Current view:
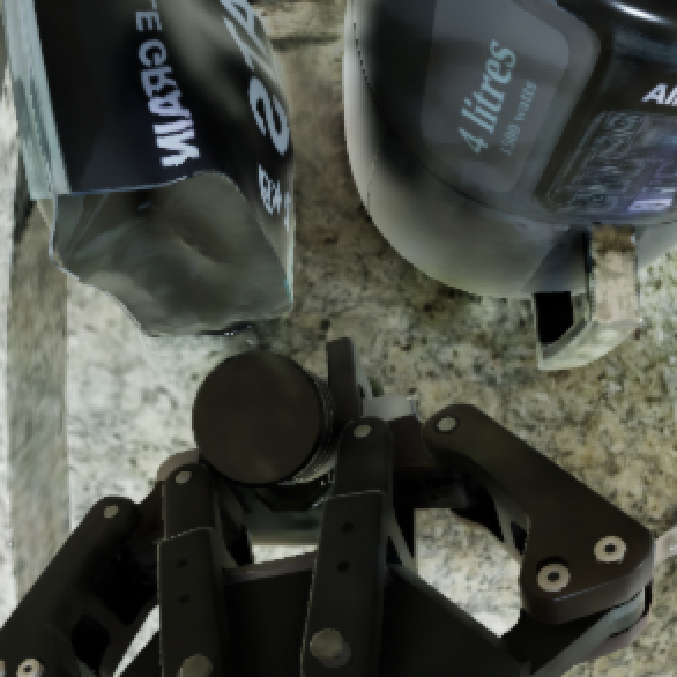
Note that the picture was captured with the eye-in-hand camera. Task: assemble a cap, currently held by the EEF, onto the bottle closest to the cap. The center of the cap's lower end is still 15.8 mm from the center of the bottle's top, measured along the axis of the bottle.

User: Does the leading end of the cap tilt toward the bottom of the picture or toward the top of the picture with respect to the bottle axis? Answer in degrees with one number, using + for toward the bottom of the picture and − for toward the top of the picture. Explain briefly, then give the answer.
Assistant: Leading end at (292, 426)
30 mm back along its center line: (262, 419)
If it were straight, that would be at (285, 423)
The difference has a component of 4.2 px toward the top of the picture
At about 4.4 px/mm, that's 4.2 / 4.4 = 1.0 mm
Its tail end leans asin(1.0 / 30) = 2° that way, so its leading end points toward the bottom of the picture
Final answer: 2
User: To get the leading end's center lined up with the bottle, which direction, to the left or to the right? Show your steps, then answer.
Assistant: Leading end at (292, 426), bottle at (287, 471)
Gap along the axis ≈ 15.8 mm
Pushed straight on, it lands at (295, 427)
Its miss has a component of 8.3 px to the right
Scale that way ≈ 3.46 px/mm
Offset = 8.3 / 3.46 = 2.4 mm
Final answer: Left
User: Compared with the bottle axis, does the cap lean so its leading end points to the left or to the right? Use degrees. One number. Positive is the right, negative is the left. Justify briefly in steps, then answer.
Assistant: Leading end at (292, 426)
30 mm back along its center line: (262, 419)
If it were straight, that would be at (285, 423)
The difference has a component of 23.8 px to the left
At about 4.43 px/mm, that's 23.8 / 4.43 = 5.4 mm
Its tail end leans asin(5.4 / 30) = 10° that way, so its leading end points to the right
Final answer: 10
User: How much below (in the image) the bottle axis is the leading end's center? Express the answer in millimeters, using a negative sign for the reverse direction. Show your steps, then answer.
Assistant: Leading end at (292, 426), bottle at (287, 471)
Gap along the axis ≈ 15.8 mm
Pushed straight on, it lands at (295, 427)
Its miss has a component of 44.2 px toward the top of the picture
Scale that way ≈ 3.41 px/mm
Offset = 44.2 / 3.41 = 13.0 mm
Final answer: -13.0
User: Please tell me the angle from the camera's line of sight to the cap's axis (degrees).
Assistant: 14
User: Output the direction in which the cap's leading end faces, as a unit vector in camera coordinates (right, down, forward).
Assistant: [0.19, 0.31, 0.93]
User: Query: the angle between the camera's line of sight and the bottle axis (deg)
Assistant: 5
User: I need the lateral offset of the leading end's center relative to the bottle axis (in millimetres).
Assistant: 13.2
